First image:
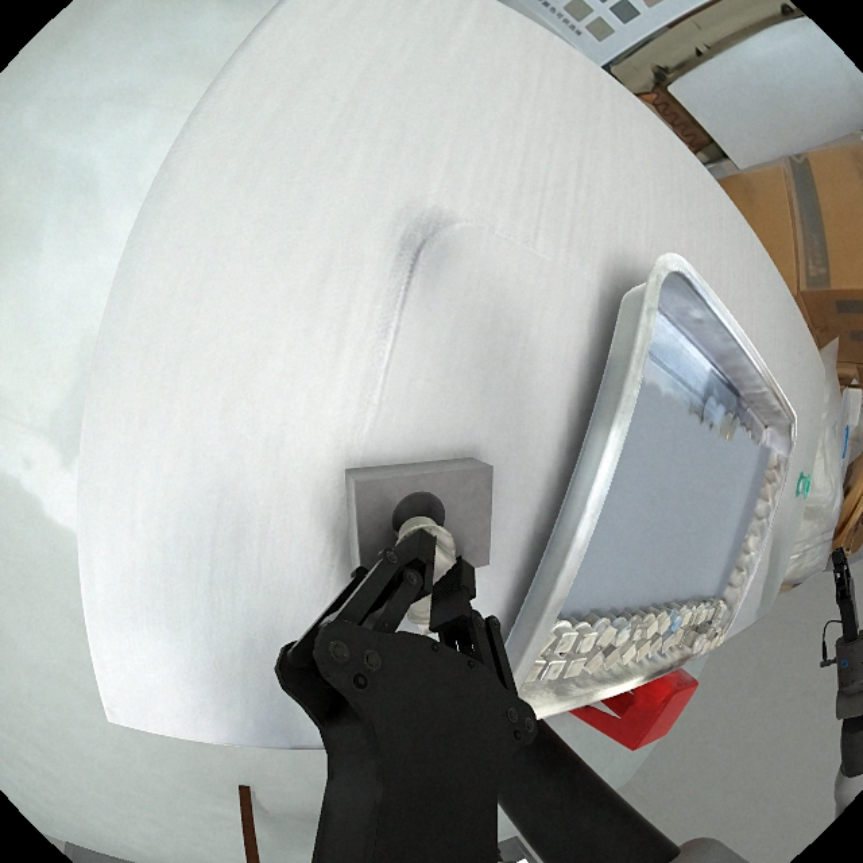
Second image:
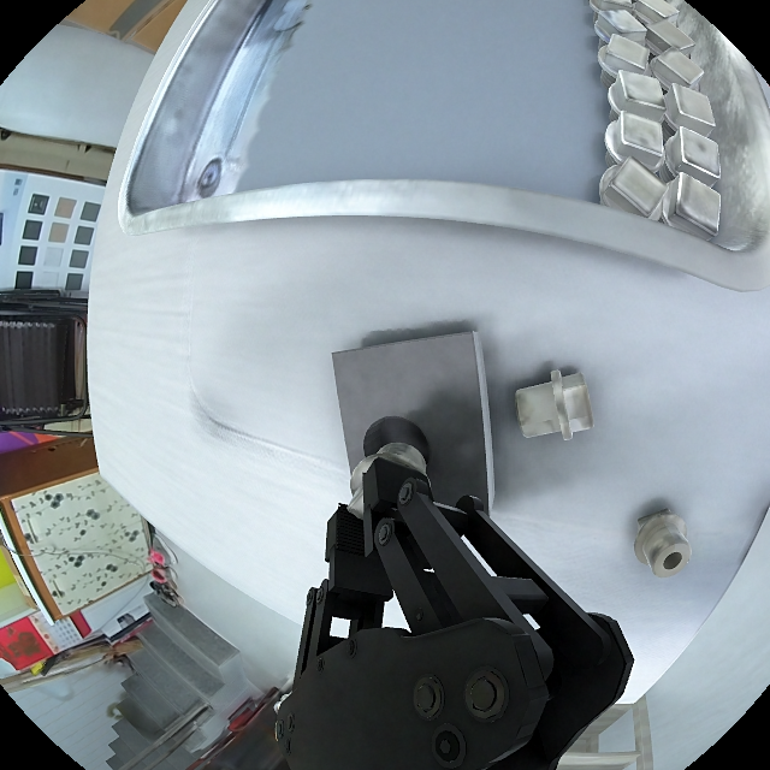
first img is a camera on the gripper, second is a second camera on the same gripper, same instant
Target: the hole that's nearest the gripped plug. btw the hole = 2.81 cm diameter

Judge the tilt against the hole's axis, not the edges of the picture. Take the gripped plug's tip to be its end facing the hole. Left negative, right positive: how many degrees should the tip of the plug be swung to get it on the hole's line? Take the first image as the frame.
-11°

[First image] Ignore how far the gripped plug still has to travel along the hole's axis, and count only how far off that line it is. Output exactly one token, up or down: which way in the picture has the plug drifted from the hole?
down

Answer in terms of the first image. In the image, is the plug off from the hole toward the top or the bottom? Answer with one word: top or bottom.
bottom

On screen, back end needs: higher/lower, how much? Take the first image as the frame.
Higher, 6°

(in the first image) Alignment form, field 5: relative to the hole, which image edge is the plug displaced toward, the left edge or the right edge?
Left edge

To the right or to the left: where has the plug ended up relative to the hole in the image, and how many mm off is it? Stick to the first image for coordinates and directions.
To the left, 3.2 mm
